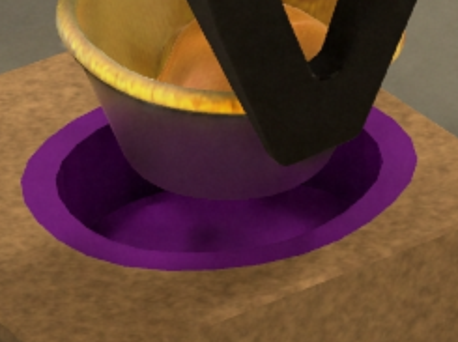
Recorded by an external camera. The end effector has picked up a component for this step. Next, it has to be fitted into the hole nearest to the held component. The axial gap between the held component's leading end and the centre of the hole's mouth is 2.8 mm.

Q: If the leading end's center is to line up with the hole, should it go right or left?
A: left

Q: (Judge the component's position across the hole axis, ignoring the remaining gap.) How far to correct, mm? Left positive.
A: 1.4 mm

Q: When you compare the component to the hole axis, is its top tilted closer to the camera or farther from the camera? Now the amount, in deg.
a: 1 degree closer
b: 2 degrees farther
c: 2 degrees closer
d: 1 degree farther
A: c

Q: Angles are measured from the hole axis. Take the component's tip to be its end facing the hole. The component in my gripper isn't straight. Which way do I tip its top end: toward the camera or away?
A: Away from the camera.
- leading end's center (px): [227, 153]
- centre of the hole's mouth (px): [219, 171]
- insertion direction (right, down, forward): [0.04, 0.89, 0.45]
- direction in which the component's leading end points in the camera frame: [-0.05, 0.88, 0.46]
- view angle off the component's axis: 60 degrees
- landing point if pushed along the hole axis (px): [228, 169]
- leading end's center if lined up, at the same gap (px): [218, 155]
